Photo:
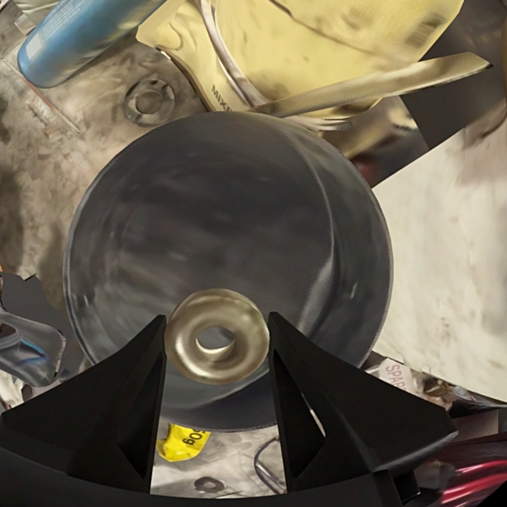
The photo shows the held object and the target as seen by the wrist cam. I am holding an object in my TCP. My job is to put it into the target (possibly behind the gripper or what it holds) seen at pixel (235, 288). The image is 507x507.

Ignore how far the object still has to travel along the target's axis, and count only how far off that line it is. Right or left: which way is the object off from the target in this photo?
It's off to the left.

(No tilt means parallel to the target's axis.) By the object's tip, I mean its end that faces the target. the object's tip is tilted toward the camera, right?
yes

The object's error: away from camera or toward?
Away from the camera.

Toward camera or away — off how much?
16 mm away from the camera.

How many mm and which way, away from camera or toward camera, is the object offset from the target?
16 mm away from the camera.
